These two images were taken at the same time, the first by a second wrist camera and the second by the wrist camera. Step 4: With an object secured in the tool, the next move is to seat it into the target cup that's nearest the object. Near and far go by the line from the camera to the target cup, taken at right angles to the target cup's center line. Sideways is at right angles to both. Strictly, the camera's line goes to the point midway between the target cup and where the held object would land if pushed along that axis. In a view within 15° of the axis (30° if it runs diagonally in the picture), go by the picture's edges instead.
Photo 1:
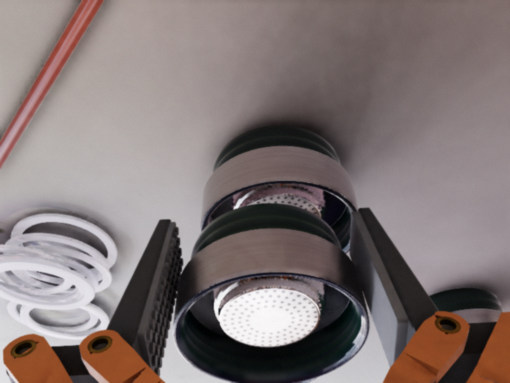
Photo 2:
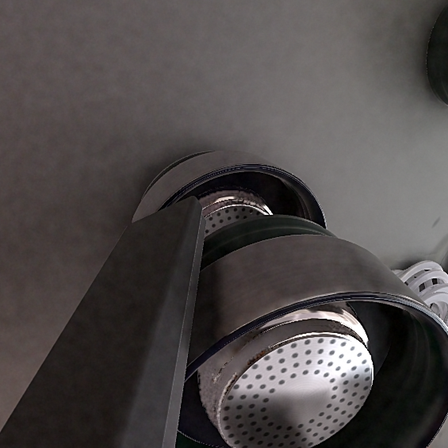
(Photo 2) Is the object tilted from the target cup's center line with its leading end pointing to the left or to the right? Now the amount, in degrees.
9° right

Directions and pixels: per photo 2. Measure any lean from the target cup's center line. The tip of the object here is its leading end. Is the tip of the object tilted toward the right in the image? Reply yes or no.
yes

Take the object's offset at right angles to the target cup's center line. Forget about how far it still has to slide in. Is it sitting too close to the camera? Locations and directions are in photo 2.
No
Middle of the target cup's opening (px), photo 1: [280, 235]
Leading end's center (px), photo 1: [266, 257]
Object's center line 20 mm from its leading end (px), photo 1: [268, 297]
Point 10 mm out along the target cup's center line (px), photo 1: [281, 254]
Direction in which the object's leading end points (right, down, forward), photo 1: [-0.03, -0.64, 0.77]
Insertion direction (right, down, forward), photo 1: [-0.02, -0.75, 0.66]
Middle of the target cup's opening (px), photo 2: [240, 264]
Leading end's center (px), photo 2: [260, 302]
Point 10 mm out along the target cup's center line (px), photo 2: [252, 282]
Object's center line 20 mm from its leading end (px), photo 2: [283, 359]
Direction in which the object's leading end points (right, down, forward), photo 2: [-0.22, -0.32, 0.92]
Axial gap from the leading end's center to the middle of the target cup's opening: 11.6 mm
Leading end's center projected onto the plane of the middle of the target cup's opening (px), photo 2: [245, 279]
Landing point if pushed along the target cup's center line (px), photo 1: [265, 233]

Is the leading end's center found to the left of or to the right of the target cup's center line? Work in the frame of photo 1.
Left

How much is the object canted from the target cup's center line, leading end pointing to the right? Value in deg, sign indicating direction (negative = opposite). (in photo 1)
-1

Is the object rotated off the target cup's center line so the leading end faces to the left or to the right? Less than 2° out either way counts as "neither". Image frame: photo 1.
neither
